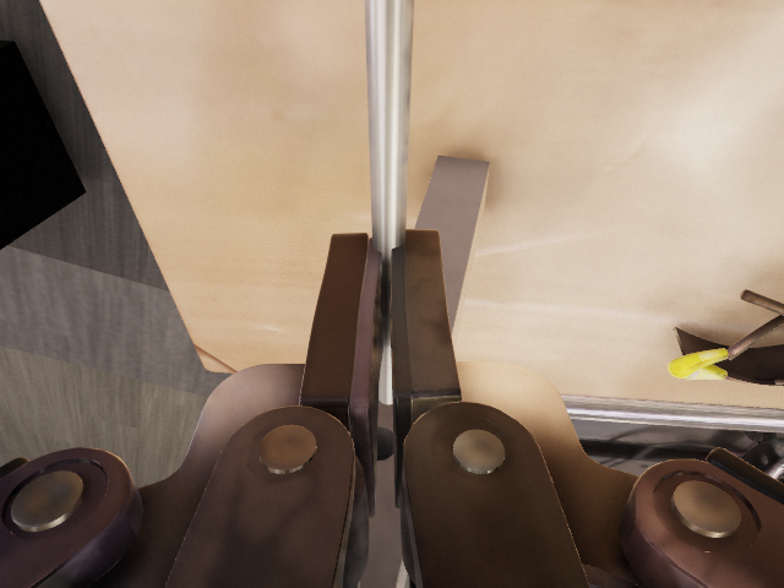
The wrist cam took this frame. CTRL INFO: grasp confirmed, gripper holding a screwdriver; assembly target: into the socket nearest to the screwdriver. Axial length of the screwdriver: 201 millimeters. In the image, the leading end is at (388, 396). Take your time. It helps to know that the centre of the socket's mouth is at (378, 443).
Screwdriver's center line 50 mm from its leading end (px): (380, 182)
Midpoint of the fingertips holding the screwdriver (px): (389, 274)
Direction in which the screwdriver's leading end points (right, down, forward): [0.02, 0.70, 0.71]
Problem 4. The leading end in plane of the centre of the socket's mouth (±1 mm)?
No
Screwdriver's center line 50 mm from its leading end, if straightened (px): (378, 196)
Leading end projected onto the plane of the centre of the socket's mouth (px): (391, 442)
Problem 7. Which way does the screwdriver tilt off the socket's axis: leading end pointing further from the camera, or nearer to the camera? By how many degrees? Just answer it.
Nearer, 3 degrees
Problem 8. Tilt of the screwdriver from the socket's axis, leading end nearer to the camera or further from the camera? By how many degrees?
Nearer, 3 degrees
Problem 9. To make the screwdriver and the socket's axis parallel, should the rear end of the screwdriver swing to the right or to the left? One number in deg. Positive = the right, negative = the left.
-1
